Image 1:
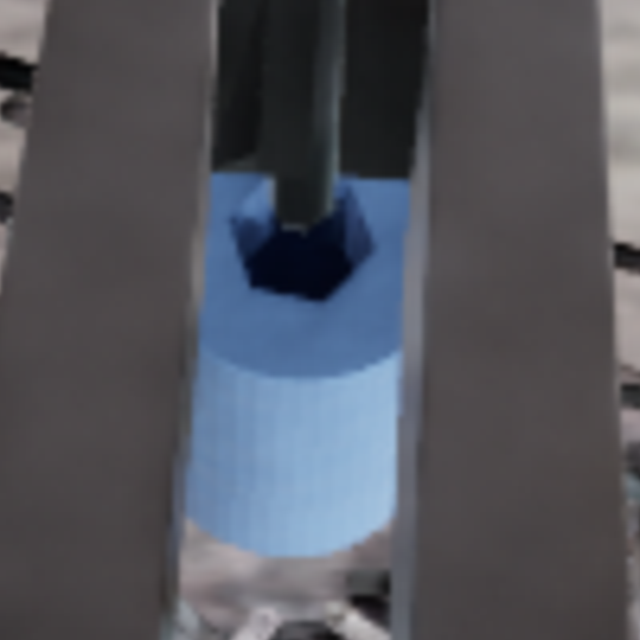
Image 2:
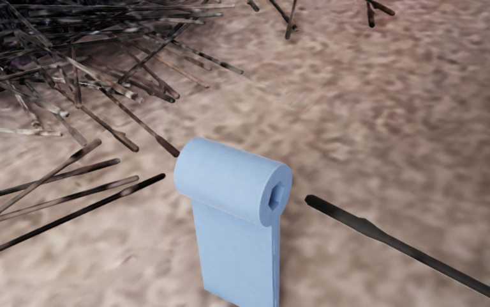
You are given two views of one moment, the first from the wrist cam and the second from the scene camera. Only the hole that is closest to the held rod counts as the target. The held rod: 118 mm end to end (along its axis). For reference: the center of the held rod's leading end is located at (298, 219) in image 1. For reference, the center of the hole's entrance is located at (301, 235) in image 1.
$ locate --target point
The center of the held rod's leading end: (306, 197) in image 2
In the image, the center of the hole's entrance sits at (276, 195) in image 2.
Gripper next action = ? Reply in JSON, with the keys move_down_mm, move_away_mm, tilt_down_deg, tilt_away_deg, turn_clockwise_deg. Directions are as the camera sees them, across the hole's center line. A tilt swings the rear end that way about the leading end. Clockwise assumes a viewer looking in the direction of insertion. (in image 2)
{"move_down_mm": 2.5, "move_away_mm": 2.5, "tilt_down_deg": -8, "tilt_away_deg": -9, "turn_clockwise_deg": 0}
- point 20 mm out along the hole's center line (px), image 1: (311, 99)
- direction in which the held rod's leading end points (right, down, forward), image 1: [0.00, 0.65, 0.76]
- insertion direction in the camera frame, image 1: [0.02, 0.47, 0.88]
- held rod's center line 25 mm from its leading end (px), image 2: (385, 238)
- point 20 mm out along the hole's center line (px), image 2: (336, 217)
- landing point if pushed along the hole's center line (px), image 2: (275, 187)
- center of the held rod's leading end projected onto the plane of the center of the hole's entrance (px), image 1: (294, 285)
